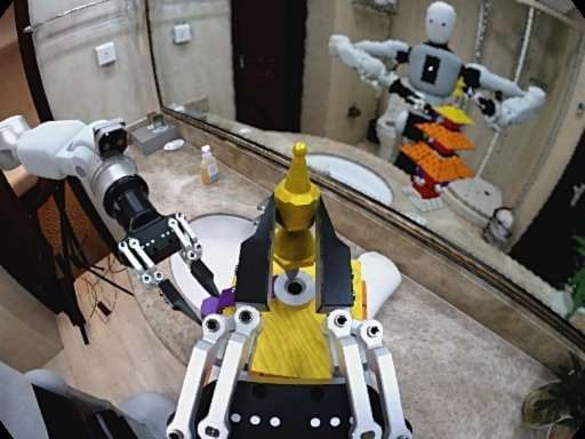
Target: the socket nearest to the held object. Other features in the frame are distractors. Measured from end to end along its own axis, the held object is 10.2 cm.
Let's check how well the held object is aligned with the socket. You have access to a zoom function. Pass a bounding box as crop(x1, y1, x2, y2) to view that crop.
crop(220, 230, 340, 350)
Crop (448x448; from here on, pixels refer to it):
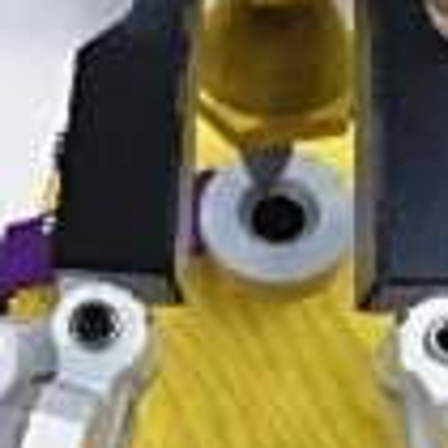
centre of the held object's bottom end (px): (263,188)
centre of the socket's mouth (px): (278,212)
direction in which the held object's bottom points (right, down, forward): [-0.04, 0.76, 0.65]
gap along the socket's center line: 1 mm
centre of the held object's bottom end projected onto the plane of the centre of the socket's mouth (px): (263,190)
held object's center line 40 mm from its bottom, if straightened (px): (267,57)
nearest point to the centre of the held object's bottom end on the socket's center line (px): (278,210)
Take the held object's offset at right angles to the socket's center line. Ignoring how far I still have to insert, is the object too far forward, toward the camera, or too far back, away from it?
It's too far back.
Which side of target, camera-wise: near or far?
Far.
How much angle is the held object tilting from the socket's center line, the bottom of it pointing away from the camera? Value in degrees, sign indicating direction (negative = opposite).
-3.9
